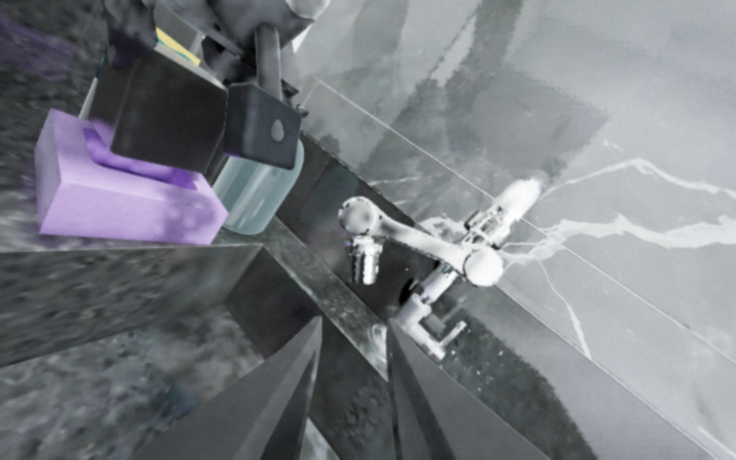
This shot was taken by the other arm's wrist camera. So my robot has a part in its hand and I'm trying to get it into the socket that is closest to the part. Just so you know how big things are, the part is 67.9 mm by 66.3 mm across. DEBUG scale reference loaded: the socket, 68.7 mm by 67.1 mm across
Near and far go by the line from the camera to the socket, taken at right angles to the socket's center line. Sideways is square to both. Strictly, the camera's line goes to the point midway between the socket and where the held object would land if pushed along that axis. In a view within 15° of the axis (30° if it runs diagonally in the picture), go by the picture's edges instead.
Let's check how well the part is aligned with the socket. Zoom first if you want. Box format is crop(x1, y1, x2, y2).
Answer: crop(50, 20, 250, 220)
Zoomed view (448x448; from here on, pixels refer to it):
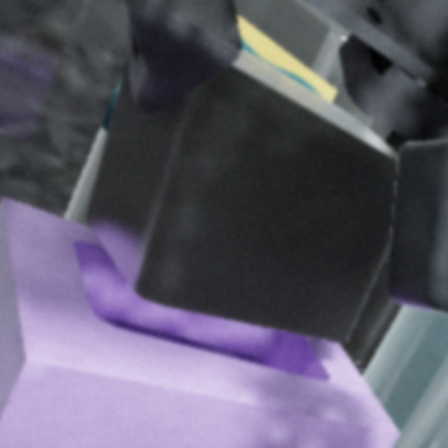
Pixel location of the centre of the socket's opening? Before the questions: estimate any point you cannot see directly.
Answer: (214, 316)
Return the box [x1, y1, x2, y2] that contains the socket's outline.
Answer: [70, 235, 335, 384]
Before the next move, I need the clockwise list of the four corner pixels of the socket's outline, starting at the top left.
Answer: (70, 235), (289, 312), (335, 384), (95, 322)
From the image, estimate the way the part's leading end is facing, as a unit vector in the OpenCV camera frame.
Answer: [-0.57, 0.78, 0.26]
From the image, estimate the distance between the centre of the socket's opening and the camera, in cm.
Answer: 29.5 cm
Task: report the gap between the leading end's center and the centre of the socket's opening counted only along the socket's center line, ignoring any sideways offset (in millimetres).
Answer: 10.4 mm
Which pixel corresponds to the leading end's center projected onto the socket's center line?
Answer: (224, 295)
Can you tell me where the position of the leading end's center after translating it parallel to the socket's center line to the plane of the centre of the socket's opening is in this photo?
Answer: (219, 306)
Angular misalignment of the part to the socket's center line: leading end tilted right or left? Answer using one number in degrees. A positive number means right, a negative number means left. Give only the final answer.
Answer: 4.6
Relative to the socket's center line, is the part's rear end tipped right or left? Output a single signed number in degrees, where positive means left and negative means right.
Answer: 4.6
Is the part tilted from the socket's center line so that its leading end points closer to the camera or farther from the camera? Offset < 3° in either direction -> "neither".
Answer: neither
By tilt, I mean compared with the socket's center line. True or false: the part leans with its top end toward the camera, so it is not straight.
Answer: True
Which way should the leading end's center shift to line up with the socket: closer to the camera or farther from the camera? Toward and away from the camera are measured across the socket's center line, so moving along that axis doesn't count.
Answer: closer
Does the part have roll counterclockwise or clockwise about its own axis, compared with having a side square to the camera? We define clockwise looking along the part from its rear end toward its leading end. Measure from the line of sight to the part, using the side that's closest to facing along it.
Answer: counterclockwise
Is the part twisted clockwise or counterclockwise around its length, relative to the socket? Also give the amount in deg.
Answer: counterclockwise, 6.8°
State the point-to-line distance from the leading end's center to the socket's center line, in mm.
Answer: 12.4 mm
